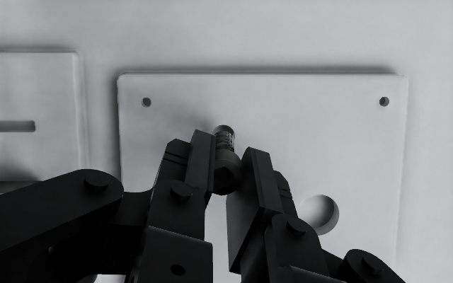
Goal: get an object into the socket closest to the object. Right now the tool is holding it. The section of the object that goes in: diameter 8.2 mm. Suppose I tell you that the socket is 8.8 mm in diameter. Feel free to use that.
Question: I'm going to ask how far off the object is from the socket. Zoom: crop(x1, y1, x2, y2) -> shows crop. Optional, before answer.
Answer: crop(180, 90, 280, 190)
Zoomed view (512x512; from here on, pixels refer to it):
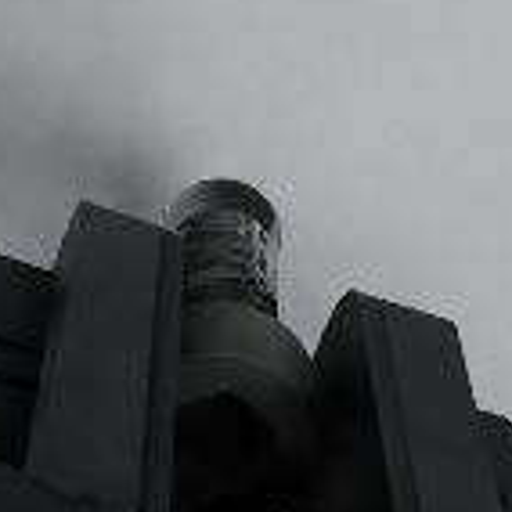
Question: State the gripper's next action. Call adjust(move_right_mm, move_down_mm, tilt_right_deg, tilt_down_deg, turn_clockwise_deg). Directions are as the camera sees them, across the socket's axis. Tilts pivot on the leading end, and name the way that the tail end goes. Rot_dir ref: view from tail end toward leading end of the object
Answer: adjust(0.2, -0.1, 1, -13, 0)
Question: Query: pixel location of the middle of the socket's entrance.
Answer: (219, 237)
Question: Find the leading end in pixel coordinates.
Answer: (218, 260)
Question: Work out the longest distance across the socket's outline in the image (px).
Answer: 119
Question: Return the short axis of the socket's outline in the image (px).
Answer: 115
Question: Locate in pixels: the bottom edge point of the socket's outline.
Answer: (219, 295)
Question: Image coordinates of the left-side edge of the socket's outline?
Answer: (160, 237)
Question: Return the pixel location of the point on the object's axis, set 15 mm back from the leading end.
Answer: (216, 352)
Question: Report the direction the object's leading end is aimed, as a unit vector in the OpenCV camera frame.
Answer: [0.00, -0.41, 0.91]
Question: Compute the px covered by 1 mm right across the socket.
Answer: 13.3
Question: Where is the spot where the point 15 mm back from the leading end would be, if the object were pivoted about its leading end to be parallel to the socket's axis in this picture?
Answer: (222, 304)
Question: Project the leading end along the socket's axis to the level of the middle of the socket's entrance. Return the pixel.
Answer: (216, 238)
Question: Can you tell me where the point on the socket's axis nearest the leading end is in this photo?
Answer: (221, 258)
